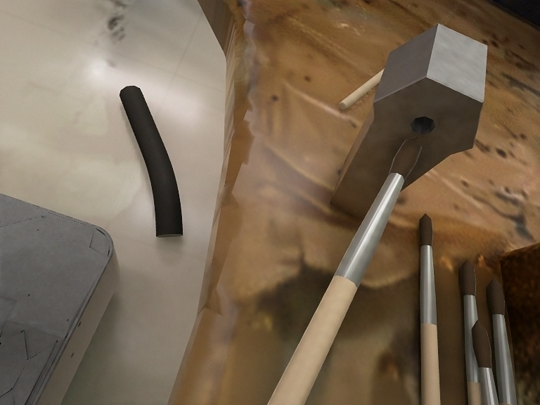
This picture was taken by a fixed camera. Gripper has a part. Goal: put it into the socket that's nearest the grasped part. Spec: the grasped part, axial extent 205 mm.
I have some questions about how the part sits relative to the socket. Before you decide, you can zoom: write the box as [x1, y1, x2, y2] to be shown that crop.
[360, 100, 460, 200]
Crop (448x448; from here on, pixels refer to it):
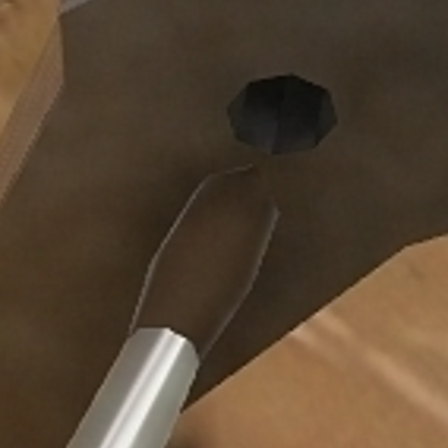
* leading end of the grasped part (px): x=254, y=165
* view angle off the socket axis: 40°
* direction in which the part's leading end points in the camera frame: [0.51, -0.73, 0.45]
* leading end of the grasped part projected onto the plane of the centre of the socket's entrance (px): x=259, y=139
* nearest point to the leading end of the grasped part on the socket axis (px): x=275, y=142
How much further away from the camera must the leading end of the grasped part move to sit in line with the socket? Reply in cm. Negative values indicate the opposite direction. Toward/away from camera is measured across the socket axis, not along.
-0.22
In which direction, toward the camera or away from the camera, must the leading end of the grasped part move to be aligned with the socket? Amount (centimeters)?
toward, 0.22 cm
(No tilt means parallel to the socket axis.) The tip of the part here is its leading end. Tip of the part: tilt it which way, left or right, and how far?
9° to the left
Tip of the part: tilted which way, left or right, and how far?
9° to the right
